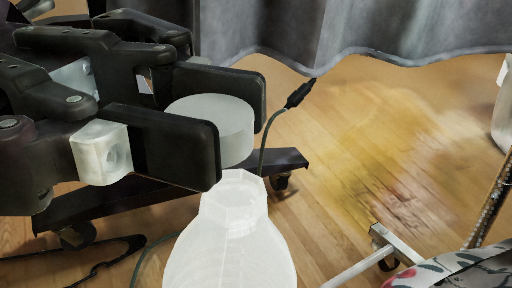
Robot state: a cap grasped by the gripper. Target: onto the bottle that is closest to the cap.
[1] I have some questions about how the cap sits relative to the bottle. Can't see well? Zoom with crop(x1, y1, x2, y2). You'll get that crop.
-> crop(110, 40, 310, 240)
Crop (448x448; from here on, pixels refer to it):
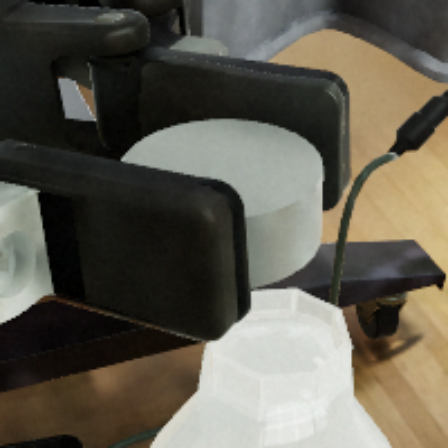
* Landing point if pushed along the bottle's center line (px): [224, 335]
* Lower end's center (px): [224, 233]
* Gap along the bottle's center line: 20 mm
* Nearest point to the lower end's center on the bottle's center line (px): [283, 230]
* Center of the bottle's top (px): [279, 332]
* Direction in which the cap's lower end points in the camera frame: [-0.03, 0.84, 0.55]
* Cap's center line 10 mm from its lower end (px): [222, 176]

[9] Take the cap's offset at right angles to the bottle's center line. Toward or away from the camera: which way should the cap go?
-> Away from the camera

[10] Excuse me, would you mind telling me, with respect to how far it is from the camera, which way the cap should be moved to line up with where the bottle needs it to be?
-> Farther from the camera
